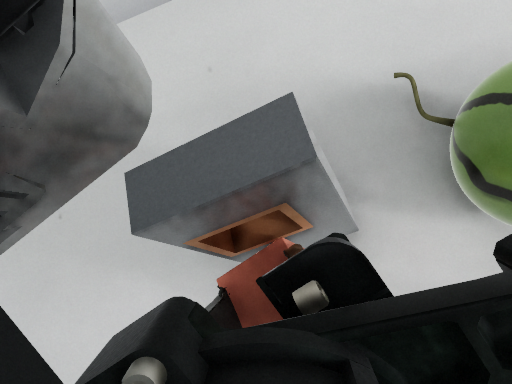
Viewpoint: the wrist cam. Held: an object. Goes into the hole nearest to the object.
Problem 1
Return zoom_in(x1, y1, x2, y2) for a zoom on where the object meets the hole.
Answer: zoom_in(120, 140, 340, 360)
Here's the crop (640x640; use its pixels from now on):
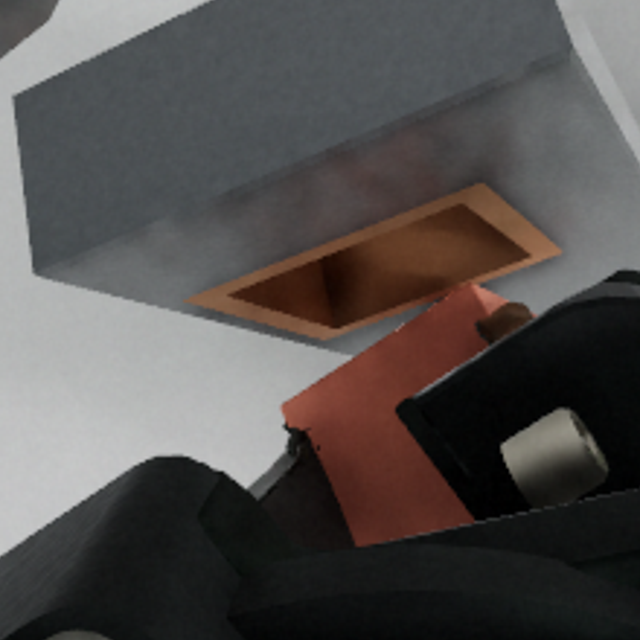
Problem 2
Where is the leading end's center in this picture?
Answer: [417, 355]
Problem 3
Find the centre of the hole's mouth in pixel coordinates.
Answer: [390, 274]
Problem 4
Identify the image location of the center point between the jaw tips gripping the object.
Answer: [437, 414]
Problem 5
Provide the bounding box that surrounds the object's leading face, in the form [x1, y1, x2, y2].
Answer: [277, 279, 537, 416]
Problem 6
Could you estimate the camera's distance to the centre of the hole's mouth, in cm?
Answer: 15.0 cm
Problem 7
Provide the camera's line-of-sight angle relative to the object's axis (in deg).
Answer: 74
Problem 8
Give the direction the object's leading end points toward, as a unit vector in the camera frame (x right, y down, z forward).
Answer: [-0.44, -0.78, 0.45]
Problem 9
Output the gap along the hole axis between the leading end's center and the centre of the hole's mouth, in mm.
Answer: 9.9
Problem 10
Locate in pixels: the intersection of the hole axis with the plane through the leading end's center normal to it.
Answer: [407, 337]
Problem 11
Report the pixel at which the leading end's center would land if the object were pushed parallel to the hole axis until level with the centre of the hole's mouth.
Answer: [401, 297]
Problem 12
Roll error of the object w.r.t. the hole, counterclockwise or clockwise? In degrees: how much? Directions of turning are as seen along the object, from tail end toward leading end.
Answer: 2 deg counterclockwise
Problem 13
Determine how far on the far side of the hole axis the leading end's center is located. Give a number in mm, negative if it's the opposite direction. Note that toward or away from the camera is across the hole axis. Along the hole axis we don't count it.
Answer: 14.3
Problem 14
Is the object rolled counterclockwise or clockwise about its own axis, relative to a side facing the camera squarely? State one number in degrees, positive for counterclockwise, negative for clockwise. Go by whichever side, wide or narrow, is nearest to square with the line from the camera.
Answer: 17
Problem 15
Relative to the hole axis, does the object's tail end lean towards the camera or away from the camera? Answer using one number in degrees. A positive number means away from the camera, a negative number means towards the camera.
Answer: -5
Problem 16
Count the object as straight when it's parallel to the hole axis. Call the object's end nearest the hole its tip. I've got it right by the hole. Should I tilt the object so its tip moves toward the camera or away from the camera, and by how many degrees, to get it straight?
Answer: Tip toward the camera, 5°
